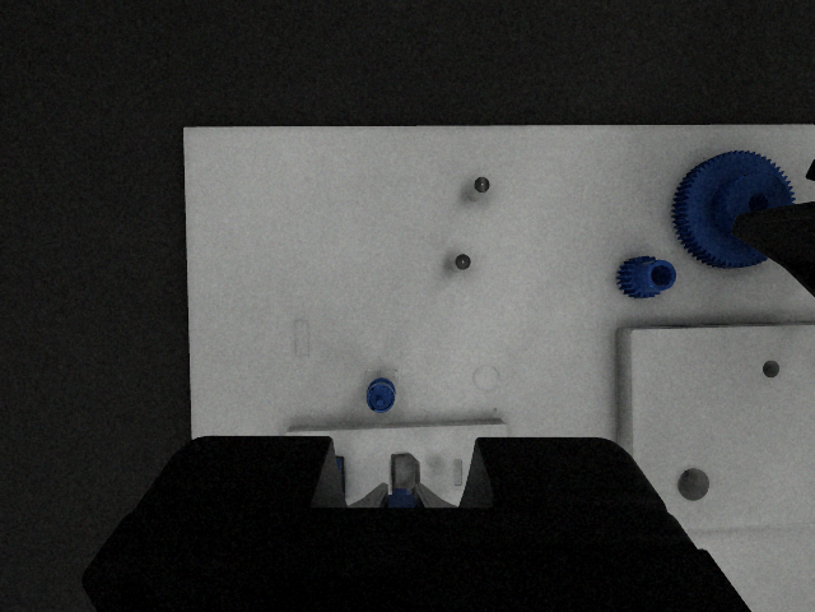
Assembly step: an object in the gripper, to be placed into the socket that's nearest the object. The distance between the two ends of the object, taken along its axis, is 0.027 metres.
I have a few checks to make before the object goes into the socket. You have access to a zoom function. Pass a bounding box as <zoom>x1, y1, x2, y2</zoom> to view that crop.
<zoom>340, 440, 470, 570</zoom>
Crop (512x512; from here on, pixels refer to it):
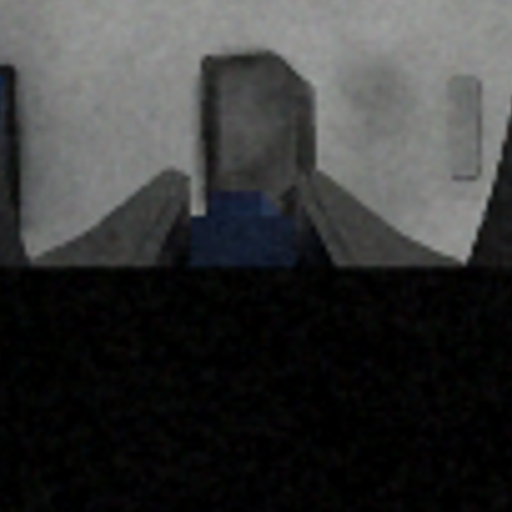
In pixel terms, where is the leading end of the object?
(244, 267)
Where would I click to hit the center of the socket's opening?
(259, 141)
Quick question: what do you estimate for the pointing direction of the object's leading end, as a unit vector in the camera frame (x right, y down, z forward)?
[-0.02, 0.02, 1.00]
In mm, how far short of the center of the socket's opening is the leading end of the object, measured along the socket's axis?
30.9 mm
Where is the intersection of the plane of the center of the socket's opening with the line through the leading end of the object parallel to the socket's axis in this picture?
(238, 142)
